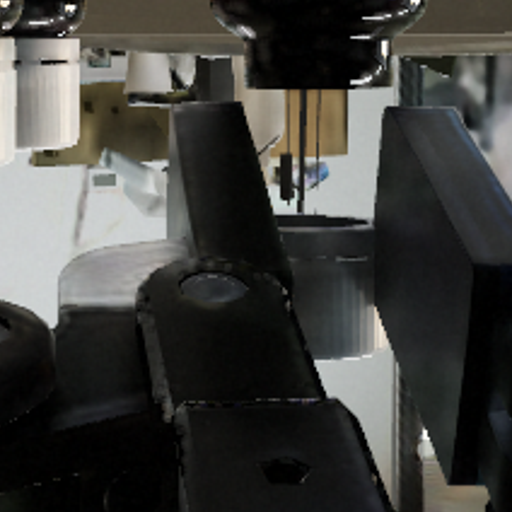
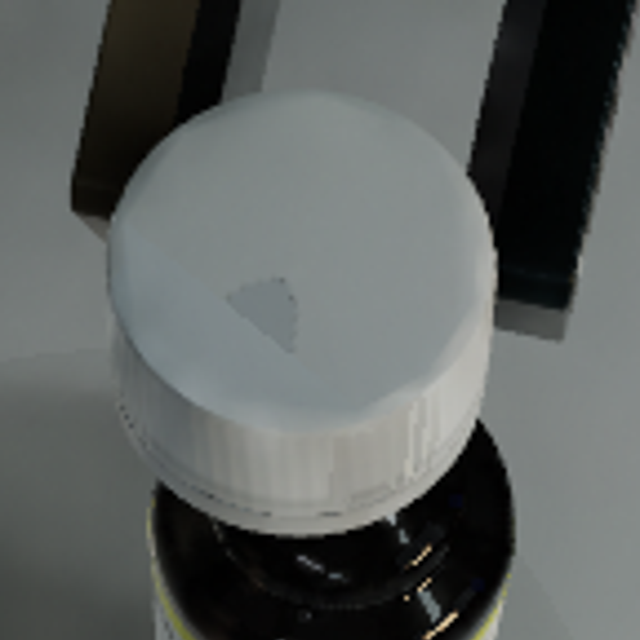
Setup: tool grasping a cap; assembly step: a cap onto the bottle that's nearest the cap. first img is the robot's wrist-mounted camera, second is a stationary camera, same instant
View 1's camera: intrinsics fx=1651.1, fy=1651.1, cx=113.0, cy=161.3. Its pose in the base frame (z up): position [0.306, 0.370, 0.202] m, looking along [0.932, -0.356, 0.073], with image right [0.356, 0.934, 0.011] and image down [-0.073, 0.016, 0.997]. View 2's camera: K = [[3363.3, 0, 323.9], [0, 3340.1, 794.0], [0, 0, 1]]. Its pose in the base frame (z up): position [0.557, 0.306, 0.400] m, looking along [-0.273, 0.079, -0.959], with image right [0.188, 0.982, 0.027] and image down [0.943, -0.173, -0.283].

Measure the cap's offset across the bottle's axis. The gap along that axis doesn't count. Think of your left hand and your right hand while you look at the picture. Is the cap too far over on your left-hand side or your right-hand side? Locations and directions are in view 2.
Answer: It's too far over on the left-hand side.
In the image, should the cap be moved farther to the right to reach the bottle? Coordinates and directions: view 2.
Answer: Yes
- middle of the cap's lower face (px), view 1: [293, 221]
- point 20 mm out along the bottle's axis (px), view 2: [349, 327]
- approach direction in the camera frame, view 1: [-0.01, -1.00, -0.07]
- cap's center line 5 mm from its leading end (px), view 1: [293, 266]
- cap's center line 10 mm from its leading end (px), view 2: [300, 287]
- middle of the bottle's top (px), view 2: [338, 462]
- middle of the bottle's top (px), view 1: [318, 87]
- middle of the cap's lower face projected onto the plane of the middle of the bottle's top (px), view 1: [293, 87]
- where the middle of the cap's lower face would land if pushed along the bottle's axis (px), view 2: [293, 461]
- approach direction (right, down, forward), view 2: [-0.03, 0.28, 0.96]
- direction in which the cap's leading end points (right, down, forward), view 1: [0.01, -1.00, -0.05]
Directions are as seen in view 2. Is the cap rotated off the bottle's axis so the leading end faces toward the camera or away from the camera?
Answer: toward
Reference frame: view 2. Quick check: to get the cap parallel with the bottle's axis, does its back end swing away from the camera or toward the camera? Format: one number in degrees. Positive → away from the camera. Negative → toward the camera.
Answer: -1.5
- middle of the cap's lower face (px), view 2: [298, 365]
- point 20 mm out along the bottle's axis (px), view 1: [318, 270]
